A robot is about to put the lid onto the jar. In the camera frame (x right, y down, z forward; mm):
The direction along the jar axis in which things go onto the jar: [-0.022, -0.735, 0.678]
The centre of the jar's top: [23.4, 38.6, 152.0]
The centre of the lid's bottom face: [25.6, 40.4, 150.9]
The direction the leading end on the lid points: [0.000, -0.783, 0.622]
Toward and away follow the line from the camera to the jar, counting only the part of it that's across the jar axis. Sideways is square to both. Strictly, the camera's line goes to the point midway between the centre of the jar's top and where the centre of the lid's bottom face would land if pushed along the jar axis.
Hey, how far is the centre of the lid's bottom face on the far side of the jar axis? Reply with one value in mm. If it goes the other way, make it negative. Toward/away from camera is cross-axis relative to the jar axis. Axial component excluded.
0.8

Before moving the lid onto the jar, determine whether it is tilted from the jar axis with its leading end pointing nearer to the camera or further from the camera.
Nearer

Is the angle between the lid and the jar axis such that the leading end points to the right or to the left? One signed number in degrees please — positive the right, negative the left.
2.0

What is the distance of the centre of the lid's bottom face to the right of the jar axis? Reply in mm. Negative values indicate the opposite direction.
2.0
